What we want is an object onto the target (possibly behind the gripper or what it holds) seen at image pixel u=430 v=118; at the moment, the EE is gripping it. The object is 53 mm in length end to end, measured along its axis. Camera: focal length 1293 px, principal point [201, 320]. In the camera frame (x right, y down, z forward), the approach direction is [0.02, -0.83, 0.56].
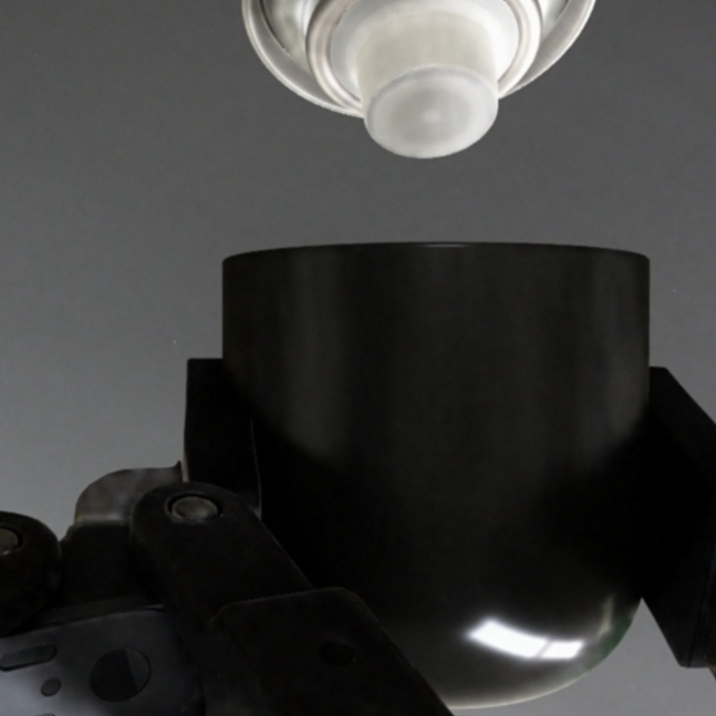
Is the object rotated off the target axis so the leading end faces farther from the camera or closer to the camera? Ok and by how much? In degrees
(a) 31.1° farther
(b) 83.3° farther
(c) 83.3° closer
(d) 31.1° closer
d
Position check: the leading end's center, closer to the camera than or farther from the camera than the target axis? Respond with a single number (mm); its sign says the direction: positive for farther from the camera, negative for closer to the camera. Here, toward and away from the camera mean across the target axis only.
2.5
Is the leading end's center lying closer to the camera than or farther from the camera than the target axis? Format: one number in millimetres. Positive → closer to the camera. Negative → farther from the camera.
-2.5
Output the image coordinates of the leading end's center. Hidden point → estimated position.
[429, 262]
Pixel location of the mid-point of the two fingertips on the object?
[413, 418]
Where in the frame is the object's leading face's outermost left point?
[225, 263]
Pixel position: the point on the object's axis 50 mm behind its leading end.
[428, 666]
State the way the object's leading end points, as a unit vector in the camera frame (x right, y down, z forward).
[0.01, -1.00, 0.04]
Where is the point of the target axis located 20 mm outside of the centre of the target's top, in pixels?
[444, 237]
